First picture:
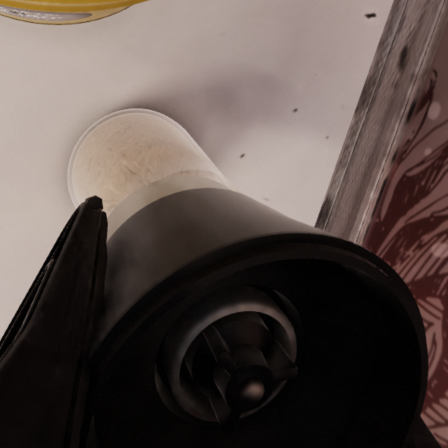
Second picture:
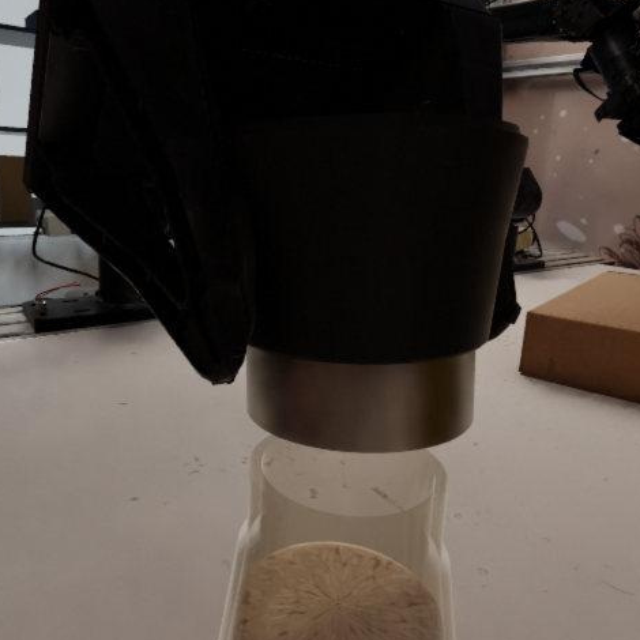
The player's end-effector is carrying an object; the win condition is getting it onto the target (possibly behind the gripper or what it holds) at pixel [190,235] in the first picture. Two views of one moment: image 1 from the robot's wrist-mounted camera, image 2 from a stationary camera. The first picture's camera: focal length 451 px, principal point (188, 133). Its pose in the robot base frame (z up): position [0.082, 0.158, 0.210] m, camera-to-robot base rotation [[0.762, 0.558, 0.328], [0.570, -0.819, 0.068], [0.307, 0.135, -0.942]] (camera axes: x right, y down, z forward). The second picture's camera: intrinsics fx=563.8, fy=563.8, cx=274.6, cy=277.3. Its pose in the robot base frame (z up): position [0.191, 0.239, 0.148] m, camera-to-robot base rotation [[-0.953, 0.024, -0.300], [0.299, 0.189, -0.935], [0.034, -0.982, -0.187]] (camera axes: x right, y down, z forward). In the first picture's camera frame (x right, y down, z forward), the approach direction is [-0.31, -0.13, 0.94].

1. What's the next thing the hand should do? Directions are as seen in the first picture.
Tilt the object's tail end 4.4° up in the image, pivoting on its leading end. Move the object 7 mm right and 2 mm up in the image. Then guide it straight on.
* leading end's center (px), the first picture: (178, 257)
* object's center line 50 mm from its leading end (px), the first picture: (255, 398)
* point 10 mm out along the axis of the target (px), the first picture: (201, 248)
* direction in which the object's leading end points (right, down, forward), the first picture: [-0.28, -0.21, 0.94]
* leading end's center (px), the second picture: (356, 406)
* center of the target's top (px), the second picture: (346, 464)
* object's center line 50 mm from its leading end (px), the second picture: (358, 167)
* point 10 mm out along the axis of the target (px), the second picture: (349, 419)
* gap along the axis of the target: 10 mm
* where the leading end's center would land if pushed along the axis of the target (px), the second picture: (354, 450)
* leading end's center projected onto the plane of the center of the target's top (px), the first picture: (169, 244)
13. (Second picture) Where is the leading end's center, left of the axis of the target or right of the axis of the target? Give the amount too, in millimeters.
right, 1 mm
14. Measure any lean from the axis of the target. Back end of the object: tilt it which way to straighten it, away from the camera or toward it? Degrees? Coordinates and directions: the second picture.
Toward the camera, 3.6°
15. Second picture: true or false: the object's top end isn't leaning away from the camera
false
